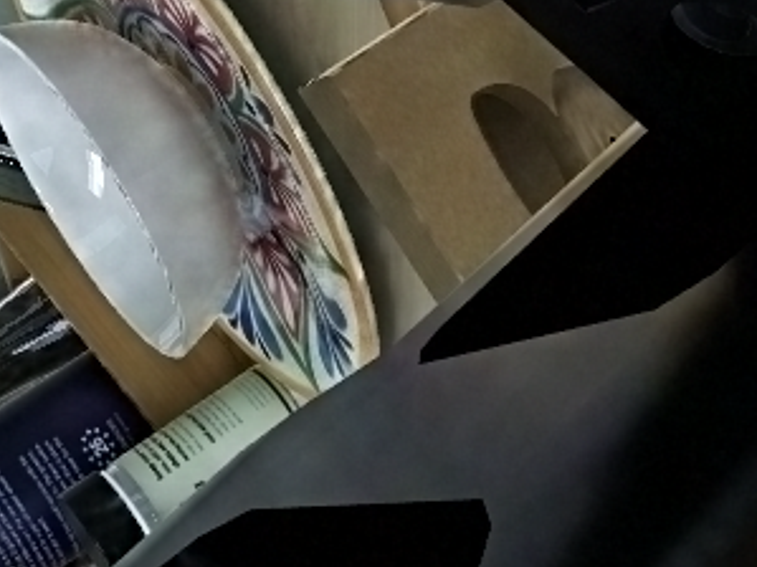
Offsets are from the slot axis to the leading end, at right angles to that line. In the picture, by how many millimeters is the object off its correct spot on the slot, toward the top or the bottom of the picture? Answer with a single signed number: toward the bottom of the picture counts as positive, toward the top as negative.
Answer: -0.8 mm
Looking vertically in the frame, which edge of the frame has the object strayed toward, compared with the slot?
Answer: The top edge
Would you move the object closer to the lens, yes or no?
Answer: No
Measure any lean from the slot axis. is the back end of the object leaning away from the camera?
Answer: no
